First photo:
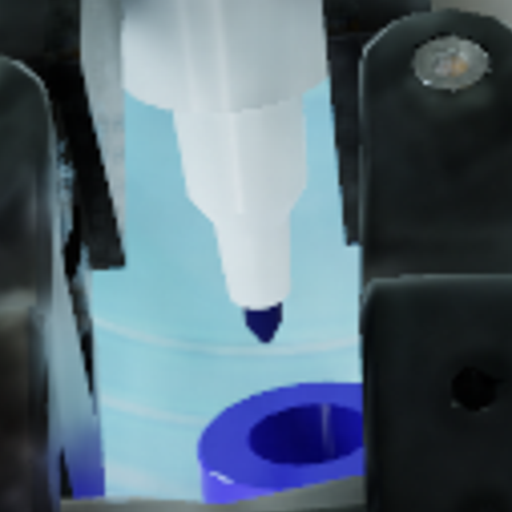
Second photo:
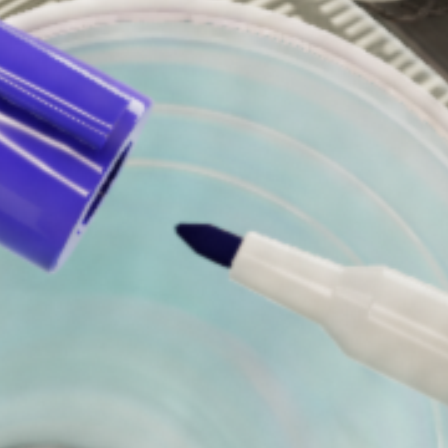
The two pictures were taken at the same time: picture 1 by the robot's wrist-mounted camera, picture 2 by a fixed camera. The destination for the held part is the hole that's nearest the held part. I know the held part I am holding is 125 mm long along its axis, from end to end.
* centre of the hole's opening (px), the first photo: [309, 435]
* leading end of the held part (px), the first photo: [266, 342]
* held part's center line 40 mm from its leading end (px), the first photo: [229, 42]
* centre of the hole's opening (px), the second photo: [104, 185]
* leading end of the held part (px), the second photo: [174, 226]
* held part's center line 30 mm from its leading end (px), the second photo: [429, 339]
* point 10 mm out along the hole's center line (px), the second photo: [189, 233]
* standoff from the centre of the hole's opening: 8 mm
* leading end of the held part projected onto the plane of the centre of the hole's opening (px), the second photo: [107, 188]
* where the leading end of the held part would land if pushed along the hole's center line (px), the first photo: [272, 407]
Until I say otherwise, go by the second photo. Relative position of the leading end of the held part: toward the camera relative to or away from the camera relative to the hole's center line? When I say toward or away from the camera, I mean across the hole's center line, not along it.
away
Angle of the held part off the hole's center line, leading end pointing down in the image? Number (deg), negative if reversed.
6
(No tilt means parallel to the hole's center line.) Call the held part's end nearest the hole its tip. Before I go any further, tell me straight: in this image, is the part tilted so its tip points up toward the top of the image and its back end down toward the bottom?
No
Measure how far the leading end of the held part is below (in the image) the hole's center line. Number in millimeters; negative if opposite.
0
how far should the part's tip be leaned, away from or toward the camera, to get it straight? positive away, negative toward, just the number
-8°
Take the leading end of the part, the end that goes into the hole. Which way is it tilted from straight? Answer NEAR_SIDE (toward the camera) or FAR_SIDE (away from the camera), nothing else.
FAR_SIDE
